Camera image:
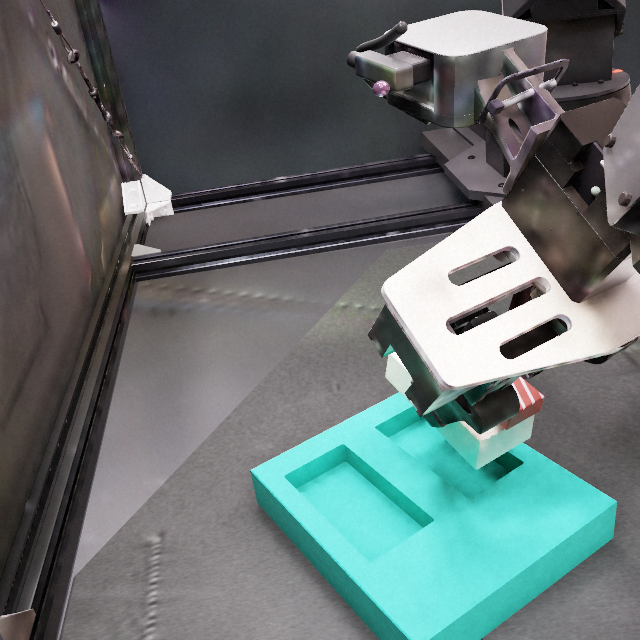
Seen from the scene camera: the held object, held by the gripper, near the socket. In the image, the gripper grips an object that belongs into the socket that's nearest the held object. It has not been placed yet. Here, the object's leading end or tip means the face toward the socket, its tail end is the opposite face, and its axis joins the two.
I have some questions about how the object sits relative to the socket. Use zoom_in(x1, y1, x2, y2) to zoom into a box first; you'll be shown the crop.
zoom_in(280, 260, 620, 600)
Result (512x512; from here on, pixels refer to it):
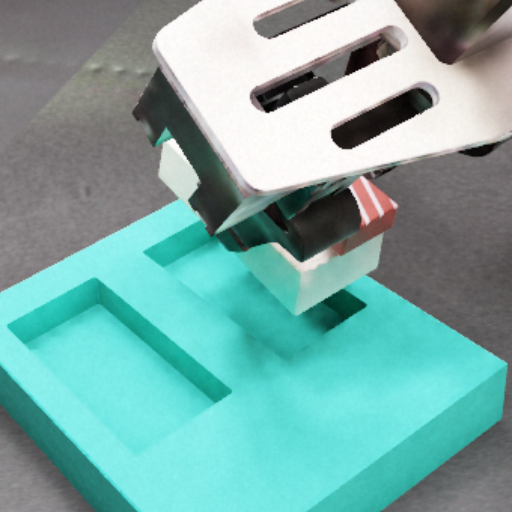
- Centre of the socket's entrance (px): (249, 277)
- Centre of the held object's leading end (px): (262, 223)
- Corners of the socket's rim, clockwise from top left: (141, 251), (220, 208), (369, 305), (284, 360)
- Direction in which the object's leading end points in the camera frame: [0.00, 0.76, 0.65]
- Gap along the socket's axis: 23 mm
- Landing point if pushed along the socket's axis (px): (264, 276)
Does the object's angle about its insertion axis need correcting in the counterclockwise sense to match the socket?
Yes.
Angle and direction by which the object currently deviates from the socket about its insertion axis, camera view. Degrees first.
2° clockwise
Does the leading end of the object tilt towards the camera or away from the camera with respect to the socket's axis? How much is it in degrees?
Away, 10 deg
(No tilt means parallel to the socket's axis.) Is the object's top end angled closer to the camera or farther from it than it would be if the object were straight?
It's angled closer to the camera.
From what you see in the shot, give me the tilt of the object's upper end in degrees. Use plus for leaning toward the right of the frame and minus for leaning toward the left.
9°
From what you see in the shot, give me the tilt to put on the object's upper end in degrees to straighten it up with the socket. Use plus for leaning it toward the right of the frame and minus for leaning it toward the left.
-9°
